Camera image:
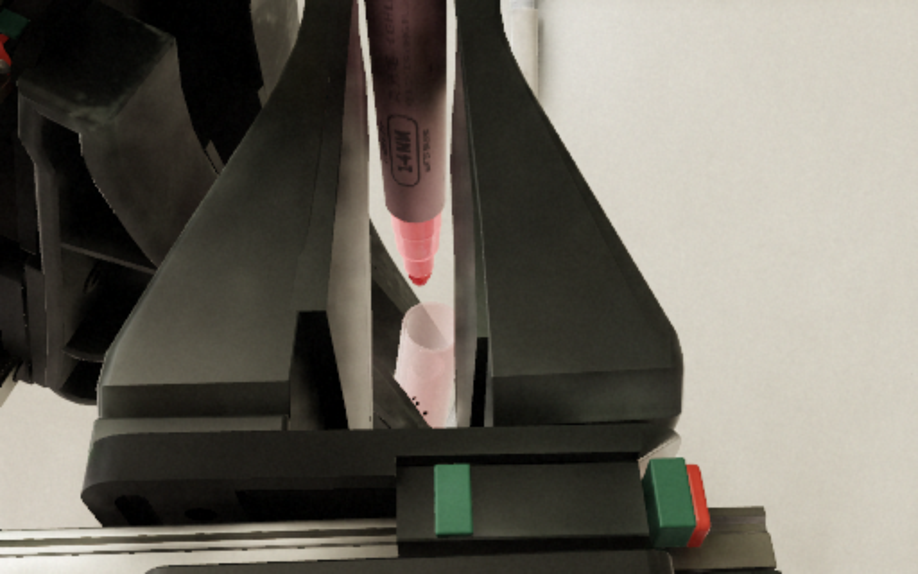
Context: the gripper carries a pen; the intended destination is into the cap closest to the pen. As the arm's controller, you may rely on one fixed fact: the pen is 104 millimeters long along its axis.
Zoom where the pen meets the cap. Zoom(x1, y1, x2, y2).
zoom(340, 180, 550, 390)
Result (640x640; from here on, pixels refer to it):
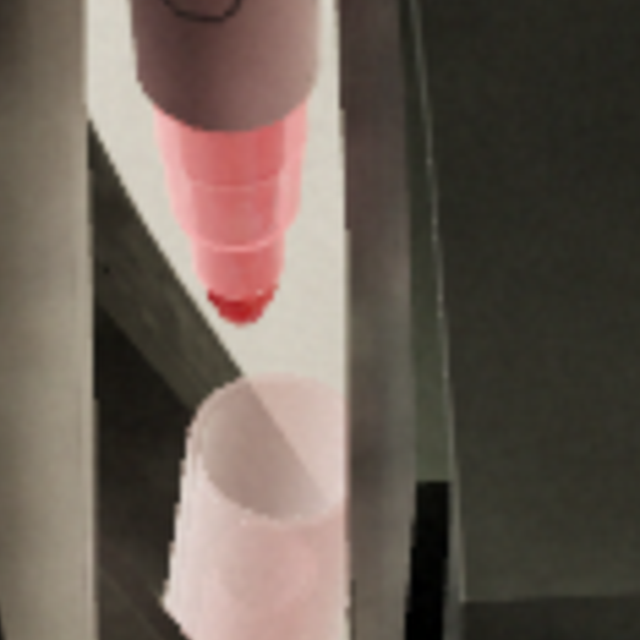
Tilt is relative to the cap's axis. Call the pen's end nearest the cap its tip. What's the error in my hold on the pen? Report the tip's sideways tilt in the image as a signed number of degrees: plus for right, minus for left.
6°
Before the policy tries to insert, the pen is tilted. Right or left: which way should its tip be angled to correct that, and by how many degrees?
Left, 6 degrees
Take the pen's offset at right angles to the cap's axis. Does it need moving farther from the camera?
No.
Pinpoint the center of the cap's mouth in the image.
(281, 449)
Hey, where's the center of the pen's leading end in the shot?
(239, 320)
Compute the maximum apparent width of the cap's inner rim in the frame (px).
161
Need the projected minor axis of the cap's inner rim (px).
134
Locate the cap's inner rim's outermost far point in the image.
(291, 382)
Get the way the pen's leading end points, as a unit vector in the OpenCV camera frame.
[0.00, 0.58, 0.82]
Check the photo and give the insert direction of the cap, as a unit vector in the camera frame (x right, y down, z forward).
[-0.11, 0.57, 0.82]
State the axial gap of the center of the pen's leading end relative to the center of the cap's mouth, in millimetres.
4.9
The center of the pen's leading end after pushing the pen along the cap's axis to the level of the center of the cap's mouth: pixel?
(233, 360)
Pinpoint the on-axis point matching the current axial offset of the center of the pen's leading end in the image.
(288, 409)
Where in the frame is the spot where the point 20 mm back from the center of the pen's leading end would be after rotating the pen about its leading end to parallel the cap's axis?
(264, 135)
